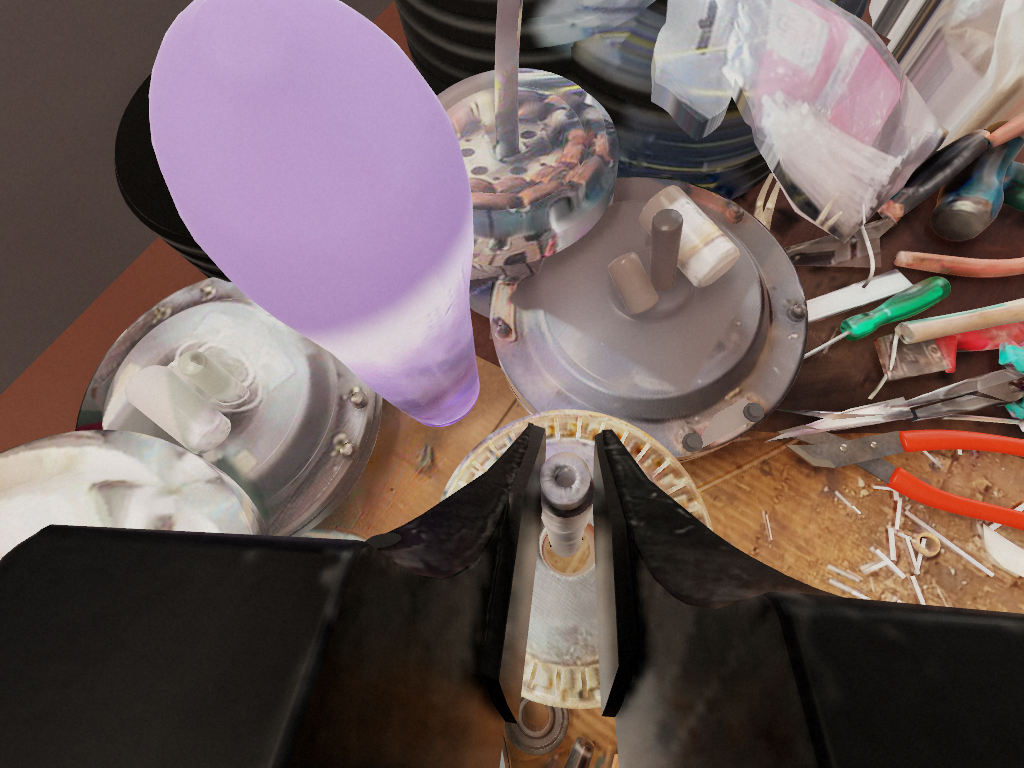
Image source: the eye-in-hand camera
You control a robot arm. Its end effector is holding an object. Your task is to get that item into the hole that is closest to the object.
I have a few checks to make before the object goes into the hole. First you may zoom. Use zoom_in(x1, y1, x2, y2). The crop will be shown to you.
zoom_in(490, 460, 620, 590)
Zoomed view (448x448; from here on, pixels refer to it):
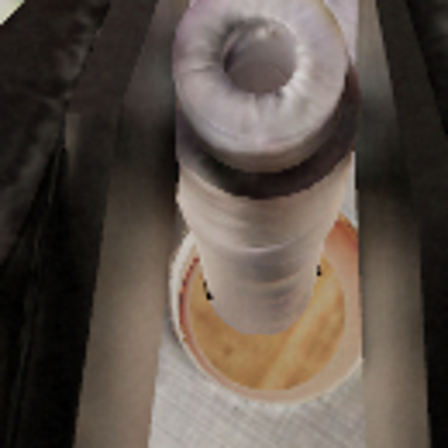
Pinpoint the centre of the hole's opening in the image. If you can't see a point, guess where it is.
(274, 293)
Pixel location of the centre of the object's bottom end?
(259, 279)
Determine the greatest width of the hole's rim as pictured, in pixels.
222 px
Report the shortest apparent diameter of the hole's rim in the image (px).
210 px
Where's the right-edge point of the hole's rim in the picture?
(381, 293)
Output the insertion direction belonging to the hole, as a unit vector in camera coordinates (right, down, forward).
[0.09, 0.33, 0.94]
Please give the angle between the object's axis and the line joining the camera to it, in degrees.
7 degrees
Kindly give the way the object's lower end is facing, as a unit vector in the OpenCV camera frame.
[0.10, 0.41, 0.91]
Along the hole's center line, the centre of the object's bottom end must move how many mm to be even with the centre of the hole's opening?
Hard to tell when looking along the axis: roughly 0 to 13 mm. A side view would help.
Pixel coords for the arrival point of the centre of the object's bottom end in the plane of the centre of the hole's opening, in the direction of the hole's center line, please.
(259, 279)
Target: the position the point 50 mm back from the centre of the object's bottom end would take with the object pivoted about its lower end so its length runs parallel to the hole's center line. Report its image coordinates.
(262, 260)
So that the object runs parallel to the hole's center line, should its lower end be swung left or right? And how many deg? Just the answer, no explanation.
0 degrees
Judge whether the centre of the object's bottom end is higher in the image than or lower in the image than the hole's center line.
higher
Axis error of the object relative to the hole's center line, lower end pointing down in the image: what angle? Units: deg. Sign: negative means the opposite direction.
5
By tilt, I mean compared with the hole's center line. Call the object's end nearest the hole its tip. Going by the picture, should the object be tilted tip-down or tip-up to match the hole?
tip-up
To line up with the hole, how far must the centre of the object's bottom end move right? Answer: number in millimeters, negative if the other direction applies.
2
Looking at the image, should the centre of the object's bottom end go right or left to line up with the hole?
right
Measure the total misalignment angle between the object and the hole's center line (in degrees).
5 degrees
